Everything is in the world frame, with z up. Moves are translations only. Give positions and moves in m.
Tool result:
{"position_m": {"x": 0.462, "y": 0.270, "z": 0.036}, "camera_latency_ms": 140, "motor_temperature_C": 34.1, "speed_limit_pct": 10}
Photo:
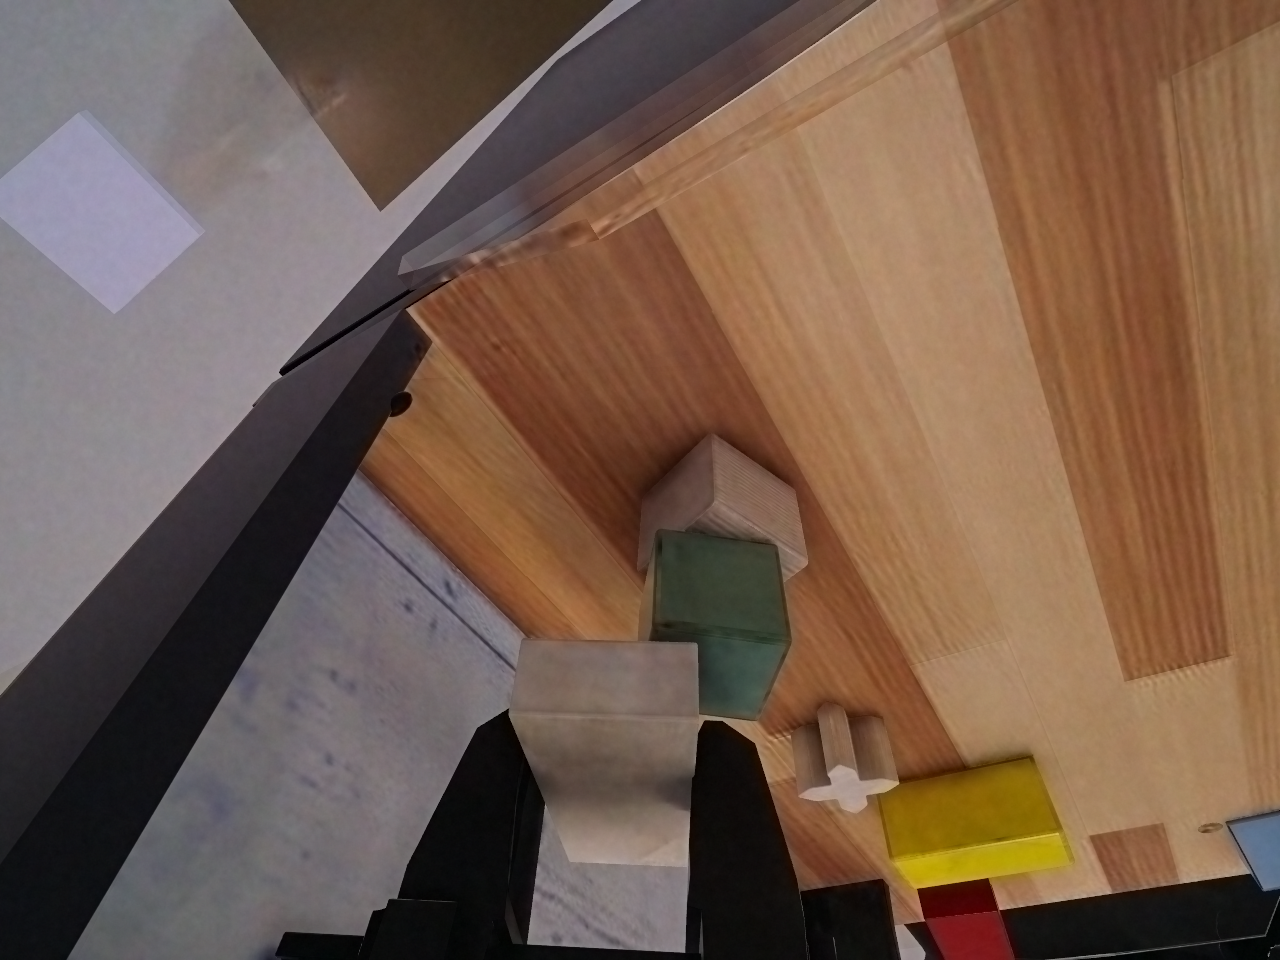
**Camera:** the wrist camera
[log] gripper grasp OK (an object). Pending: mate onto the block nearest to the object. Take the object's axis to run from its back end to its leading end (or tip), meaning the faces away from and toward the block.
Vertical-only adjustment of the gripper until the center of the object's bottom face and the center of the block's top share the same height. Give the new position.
{"x": 0.462, "y": 0.270, "z": 0.027}
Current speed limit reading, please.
10%
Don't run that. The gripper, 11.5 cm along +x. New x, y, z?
{"x": 0.577, "y": 0.270, "z": 0.036}
